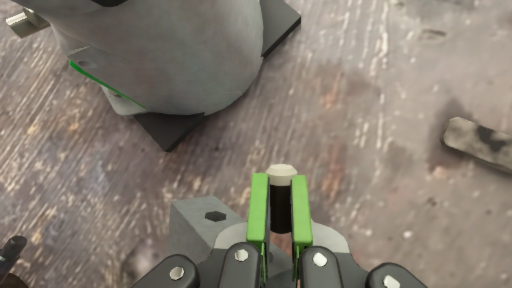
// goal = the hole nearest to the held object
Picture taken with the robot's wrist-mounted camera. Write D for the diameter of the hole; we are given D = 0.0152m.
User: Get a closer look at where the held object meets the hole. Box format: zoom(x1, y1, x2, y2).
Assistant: zoom(200, 118, 370, 288)
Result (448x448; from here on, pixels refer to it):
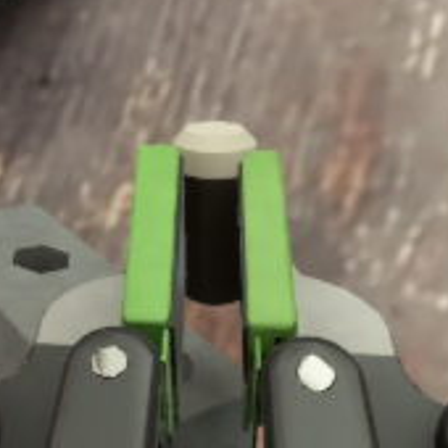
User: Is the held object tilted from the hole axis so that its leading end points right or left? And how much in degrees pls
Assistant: Right, 8.2°
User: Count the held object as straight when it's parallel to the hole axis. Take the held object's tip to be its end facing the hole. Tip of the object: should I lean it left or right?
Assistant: Left.
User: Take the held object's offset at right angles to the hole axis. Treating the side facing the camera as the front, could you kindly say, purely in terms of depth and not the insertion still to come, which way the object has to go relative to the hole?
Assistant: Toward the back
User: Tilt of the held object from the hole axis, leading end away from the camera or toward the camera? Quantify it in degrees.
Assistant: Toward, 0.6°
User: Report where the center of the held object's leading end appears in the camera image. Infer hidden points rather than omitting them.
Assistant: [214, 292]
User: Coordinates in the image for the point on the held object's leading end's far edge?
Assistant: [215, 275]
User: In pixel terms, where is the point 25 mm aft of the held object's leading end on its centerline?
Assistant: [214, 155]
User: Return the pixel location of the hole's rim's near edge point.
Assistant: [148, 387]
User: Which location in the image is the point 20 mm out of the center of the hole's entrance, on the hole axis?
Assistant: [167, 263]
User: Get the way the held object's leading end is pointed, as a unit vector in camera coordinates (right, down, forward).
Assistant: [0.01, 0.99, 0.15]
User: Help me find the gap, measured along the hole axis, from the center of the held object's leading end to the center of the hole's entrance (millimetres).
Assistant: 18 mm
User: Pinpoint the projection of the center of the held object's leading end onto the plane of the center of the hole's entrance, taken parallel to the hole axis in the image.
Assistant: [200, 384]
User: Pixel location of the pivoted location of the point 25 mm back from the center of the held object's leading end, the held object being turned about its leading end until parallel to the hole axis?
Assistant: [235, 157]
